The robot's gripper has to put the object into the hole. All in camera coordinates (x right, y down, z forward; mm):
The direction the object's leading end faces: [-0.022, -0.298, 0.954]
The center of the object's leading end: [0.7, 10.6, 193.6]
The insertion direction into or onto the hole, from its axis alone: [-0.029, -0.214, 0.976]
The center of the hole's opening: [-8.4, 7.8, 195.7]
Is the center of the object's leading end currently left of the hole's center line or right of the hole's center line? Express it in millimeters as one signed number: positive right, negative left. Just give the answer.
9.1

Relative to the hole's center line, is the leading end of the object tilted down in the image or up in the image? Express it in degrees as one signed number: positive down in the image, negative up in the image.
-5

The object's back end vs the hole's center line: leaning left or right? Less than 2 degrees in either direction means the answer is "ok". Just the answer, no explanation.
ok

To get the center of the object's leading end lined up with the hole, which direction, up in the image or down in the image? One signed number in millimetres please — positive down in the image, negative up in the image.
-2.3
